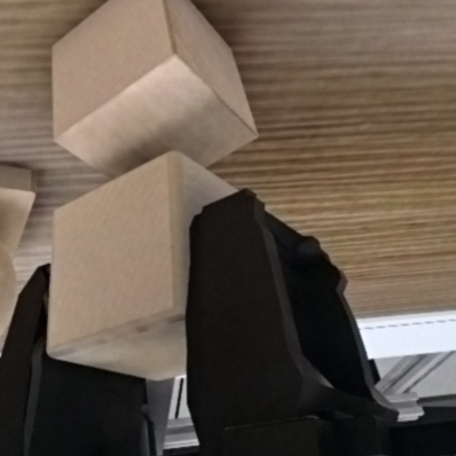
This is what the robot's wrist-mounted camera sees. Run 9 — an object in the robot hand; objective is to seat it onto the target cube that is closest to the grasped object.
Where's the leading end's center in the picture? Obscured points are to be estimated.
(163, 210)
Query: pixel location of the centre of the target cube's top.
(158, 139)
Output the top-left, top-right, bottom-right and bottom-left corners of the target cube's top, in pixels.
(50, 142), (176, 53), (260, 137), (145, 203)
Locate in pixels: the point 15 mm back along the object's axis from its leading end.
(166, 281)
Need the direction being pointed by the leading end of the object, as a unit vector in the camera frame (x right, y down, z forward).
[-0.03, -0.87, 0.49]
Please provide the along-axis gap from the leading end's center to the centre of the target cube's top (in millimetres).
11
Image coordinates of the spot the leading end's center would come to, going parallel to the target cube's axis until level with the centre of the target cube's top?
(156, 166)
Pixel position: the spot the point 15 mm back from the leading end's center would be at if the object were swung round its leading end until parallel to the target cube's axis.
(173, 276)
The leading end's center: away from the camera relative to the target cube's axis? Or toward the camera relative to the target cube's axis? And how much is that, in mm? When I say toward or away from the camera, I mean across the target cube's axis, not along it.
8 mm away
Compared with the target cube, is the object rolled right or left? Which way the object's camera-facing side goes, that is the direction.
left
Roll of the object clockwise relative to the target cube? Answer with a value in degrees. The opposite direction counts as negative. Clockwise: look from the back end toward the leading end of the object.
-2
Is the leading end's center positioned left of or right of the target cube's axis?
left
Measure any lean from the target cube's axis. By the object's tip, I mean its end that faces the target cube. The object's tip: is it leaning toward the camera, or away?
toward
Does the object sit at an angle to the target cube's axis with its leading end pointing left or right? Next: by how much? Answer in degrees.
6° right
